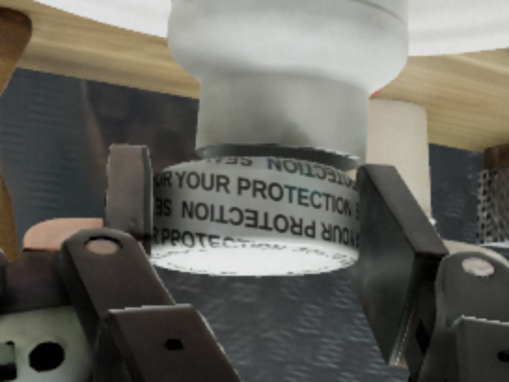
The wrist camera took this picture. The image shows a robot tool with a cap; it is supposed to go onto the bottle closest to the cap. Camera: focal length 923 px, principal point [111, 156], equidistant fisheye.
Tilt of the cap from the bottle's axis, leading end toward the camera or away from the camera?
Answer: Away
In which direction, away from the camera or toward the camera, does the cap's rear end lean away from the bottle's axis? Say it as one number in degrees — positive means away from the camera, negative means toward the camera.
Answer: -6
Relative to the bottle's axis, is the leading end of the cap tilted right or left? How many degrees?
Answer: 4° left
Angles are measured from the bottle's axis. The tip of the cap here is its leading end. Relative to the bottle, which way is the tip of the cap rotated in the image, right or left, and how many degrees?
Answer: Left, 4 degrees
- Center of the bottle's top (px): [280, 159]
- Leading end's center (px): [251, 181]
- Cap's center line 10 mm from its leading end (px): [251, 234]
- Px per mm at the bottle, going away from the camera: 0.8
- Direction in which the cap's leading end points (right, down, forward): [0.04, -0.97, 0.25]
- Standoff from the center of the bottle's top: 4 mm
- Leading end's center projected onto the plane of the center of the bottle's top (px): [253, 157]
